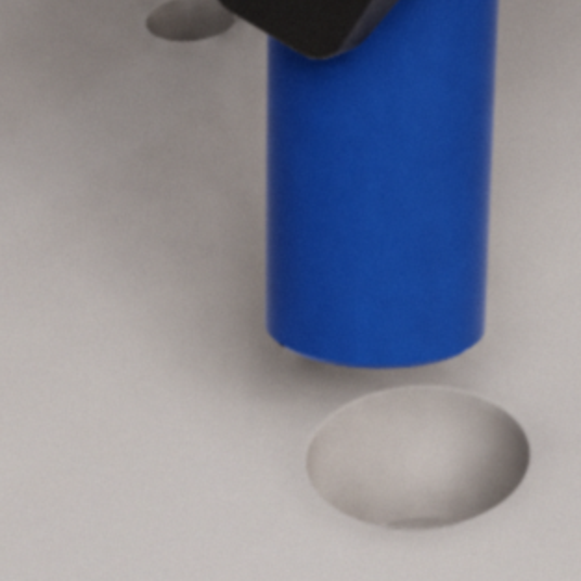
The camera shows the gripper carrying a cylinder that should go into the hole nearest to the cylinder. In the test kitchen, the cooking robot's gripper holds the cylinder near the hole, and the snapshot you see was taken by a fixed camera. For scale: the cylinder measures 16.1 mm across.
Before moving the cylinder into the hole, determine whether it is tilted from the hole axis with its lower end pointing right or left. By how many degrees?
left, 5°

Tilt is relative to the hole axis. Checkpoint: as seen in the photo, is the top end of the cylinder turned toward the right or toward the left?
right

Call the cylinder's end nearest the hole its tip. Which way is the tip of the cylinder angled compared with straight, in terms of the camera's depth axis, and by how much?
Toward the camera, 16°

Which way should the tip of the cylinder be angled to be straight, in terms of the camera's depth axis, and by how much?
Away from the camera, 16°

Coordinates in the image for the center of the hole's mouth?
(416, 453)

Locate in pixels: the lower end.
(374, 330)

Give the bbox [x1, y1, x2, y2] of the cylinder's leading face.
[264, 292, 484, 371]

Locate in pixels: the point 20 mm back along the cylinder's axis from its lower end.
(381, 66)

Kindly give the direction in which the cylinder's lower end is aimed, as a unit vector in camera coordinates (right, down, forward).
[0.01, 0.94, 0.35]

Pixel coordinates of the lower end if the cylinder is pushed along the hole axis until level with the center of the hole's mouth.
(383, 457)
